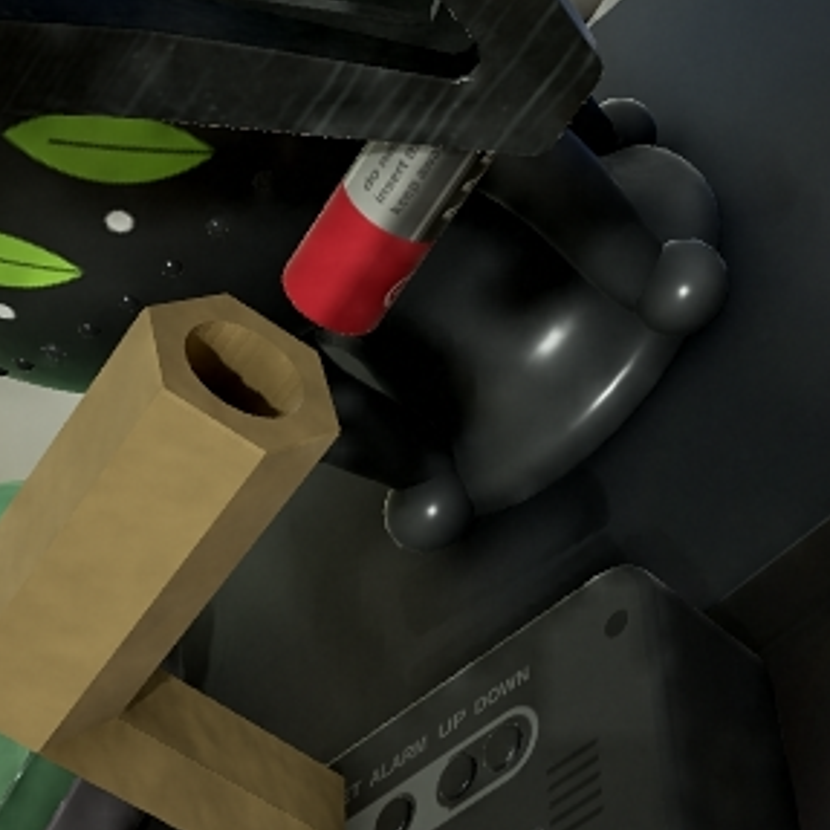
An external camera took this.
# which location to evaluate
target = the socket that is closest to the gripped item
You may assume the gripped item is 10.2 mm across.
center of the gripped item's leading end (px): [322, 309]
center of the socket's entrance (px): [245, 368]
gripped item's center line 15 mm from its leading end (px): [399, 195]
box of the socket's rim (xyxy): [184, 321, 303, 418]
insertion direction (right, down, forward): [-0.60, 0.69, 0.40]
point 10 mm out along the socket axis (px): [293, 302]
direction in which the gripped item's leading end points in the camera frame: [-0.57, 0.71, 0.41]
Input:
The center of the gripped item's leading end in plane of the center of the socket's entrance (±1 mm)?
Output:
no
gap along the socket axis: 1.6 cm
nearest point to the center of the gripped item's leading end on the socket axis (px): [325, 259]
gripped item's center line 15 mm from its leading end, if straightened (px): [405, 198]
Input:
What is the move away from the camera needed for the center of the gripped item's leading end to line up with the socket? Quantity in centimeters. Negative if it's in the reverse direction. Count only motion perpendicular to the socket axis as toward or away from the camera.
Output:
0.8
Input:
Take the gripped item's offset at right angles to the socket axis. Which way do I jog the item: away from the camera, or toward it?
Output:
away
